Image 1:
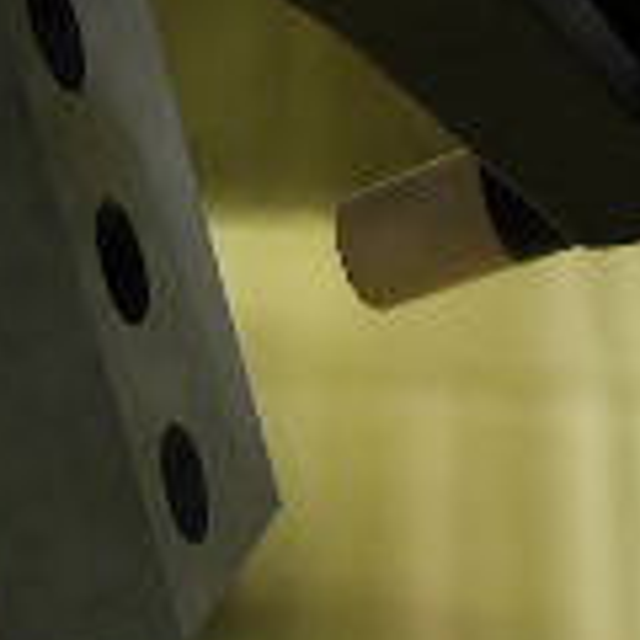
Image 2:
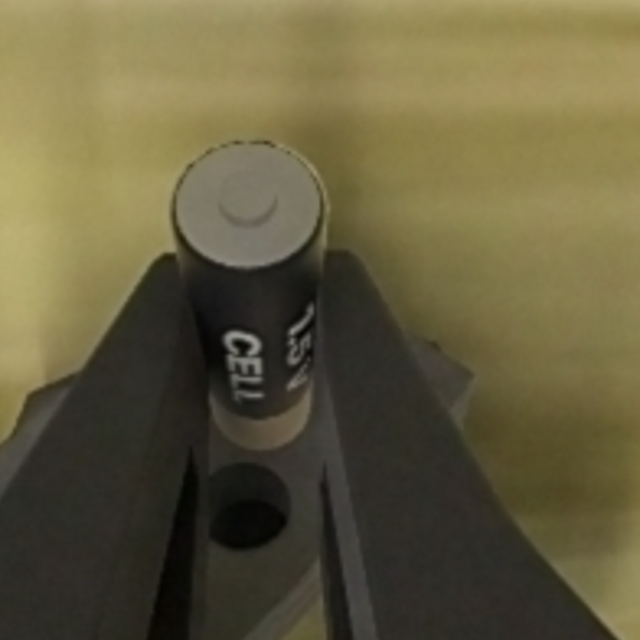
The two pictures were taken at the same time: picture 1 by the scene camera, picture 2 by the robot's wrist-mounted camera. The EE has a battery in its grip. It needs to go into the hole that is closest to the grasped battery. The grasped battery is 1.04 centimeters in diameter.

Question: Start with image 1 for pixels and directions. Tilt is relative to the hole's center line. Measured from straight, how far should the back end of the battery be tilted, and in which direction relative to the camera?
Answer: 9.1°, away from the camera

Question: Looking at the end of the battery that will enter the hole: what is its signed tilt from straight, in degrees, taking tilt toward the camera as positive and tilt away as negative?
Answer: -9.1°

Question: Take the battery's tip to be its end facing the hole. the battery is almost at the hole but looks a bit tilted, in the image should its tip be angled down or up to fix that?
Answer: its tip should be angled up.

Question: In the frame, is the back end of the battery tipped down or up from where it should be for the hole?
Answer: up

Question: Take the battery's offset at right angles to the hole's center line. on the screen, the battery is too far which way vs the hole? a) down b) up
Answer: a

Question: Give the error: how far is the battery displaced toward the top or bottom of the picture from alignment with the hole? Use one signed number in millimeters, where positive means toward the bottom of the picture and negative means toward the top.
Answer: +5.1 mm

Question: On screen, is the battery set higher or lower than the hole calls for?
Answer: lower
